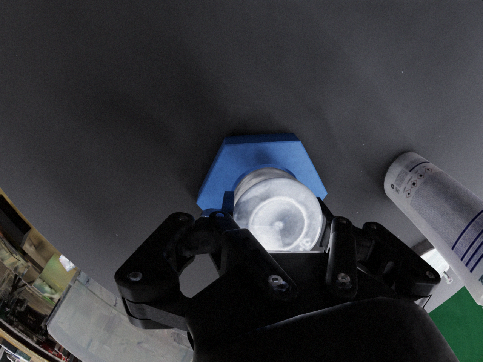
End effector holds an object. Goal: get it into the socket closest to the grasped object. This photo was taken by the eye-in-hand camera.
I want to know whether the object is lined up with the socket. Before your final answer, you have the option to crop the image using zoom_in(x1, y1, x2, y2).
zoom_in(190, 140, 340, 290)
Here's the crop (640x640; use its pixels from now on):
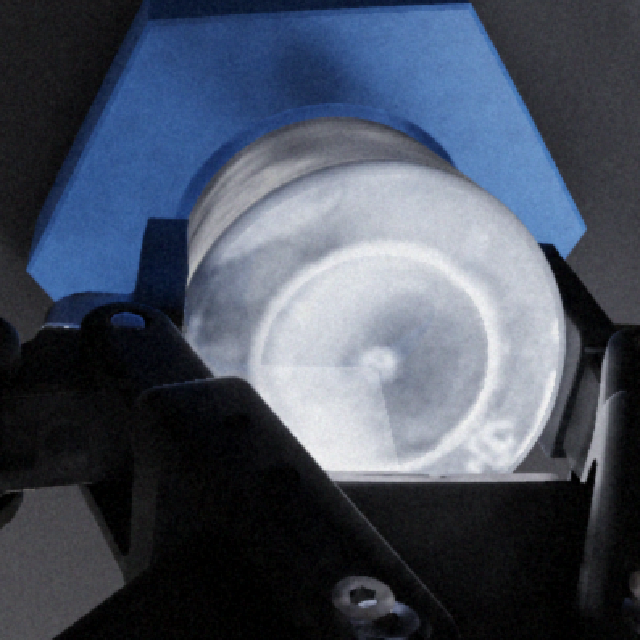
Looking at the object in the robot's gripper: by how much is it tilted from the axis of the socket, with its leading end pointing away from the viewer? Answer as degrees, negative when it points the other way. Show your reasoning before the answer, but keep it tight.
Leading end at [324, 280]
50 mm back along its center line: [365, 377]
If it were straight, that would be at [368, 464]
The difference has a component of 73.8 px toward the viewer
At about 4.91 px/mm, that's 73.8 / 4.91 = 15.0 mm
Its tail end leans asin(15.0 / 50) = 17° that way, so its leading end points away from the viewer
Answer: +17
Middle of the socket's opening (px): [315, 252]
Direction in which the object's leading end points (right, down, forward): [-0.02, -0.17, 0.98]
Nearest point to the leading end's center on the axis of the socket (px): [322, 280]
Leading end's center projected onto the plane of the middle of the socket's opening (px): [317, 252]
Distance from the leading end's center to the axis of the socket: 0.4 mm
